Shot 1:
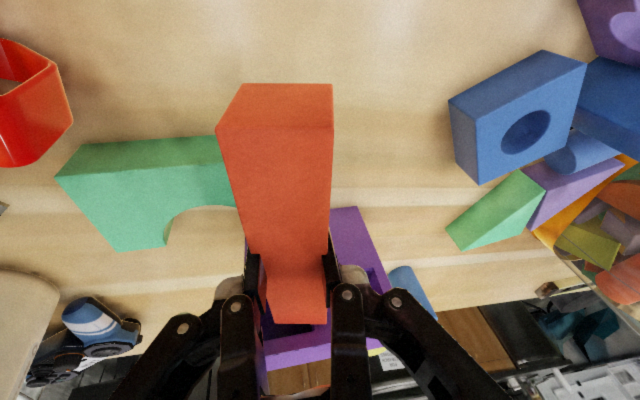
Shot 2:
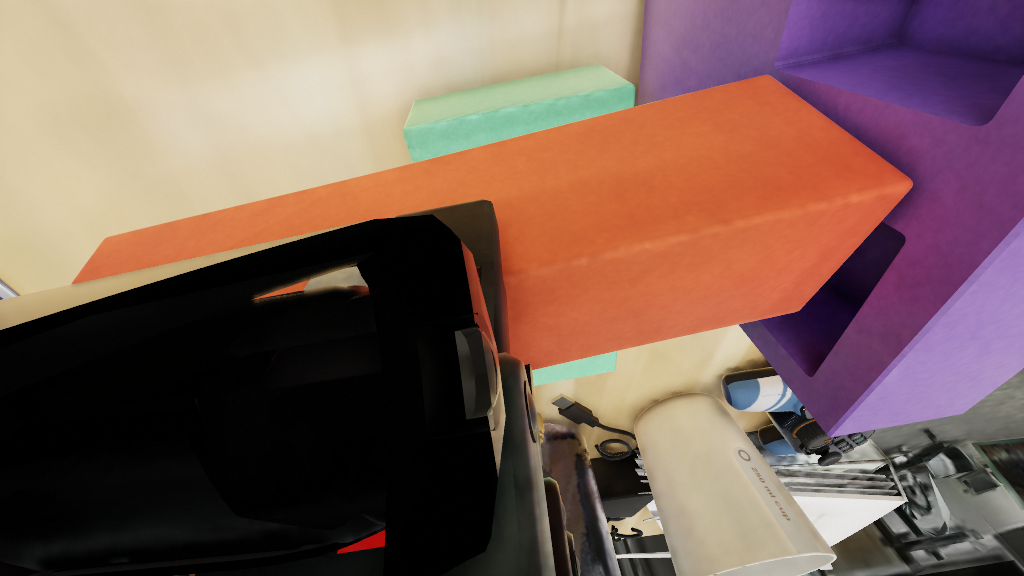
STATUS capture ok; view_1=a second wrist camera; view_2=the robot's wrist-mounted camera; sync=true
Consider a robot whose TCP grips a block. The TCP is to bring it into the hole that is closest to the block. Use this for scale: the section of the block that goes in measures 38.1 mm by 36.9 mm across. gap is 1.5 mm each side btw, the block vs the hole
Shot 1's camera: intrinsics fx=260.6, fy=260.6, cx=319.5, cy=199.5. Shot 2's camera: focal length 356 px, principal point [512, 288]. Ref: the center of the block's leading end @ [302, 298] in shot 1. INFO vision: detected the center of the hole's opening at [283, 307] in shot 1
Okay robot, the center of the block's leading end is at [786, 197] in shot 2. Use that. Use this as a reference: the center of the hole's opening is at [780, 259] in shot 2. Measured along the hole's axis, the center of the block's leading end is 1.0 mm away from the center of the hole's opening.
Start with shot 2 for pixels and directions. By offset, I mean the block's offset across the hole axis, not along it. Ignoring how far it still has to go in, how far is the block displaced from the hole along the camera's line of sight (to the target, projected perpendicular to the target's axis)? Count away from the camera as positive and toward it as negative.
-6.5 mm

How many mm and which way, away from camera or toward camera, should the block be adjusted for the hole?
6.5 mm away from the camera.

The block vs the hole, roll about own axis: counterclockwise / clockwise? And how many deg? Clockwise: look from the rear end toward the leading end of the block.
Clockwise, 12 degrees

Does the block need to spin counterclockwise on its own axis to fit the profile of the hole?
Yes

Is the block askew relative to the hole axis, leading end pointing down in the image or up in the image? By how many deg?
Up, 2 degrees

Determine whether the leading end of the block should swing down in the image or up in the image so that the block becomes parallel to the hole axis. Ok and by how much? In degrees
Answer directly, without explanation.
Down, 2 degrees

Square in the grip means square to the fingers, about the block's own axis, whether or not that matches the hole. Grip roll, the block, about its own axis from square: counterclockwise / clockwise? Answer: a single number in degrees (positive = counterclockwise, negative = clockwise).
-8

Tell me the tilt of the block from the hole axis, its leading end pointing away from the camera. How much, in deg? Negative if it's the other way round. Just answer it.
0

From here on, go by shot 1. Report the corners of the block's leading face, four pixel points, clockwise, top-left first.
[281, 274], [327, 275], [327, 325], [274, 324]

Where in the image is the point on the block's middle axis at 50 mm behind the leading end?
[298, 261]

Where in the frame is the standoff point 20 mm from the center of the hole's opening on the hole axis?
[281, 293]

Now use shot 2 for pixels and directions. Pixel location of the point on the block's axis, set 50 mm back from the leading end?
[563, 249]

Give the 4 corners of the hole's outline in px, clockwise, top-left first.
[751, 145], [911, 235], [810, 379], [715, 270]

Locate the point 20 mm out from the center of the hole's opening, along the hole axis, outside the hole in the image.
[696, 275]

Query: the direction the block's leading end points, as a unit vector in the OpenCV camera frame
[0.97, -0.23, -0.03]

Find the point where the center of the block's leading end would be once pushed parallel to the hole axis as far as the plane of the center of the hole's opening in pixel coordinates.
[790, 196]

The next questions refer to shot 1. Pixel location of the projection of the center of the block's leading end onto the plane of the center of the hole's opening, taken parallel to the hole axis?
[302, 298]

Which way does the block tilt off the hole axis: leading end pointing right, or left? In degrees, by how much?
Right, 2 degrees

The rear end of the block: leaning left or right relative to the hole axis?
Left
